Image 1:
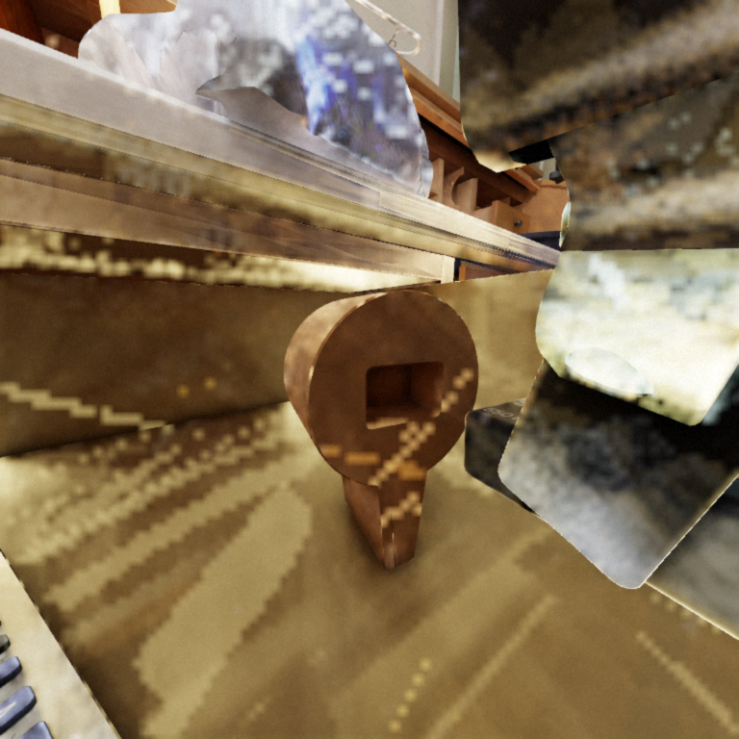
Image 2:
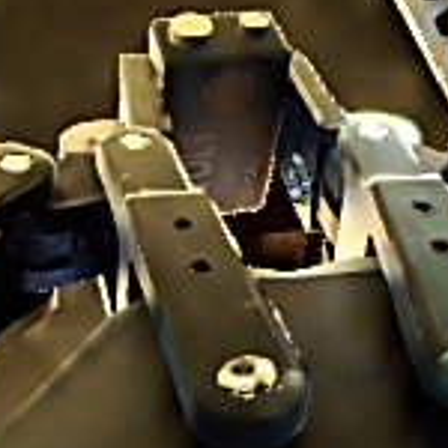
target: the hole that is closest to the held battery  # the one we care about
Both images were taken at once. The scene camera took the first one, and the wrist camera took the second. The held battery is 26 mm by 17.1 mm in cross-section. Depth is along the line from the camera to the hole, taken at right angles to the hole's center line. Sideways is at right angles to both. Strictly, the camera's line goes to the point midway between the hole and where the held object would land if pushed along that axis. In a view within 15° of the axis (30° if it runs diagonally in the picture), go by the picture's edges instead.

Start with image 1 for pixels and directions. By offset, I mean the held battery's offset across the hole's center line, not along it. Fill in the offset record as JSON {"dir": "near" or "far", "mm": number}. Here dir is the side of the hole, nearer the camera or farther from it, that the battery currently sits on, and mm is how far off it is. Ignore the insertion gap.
{"dir": "far", "mm": 19}

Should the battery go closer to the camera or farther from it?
Closer

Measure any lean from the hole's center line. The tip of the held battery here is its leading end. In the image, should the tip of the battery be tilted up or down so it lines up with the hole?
up

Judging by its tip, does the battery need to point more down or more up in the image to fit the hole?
up
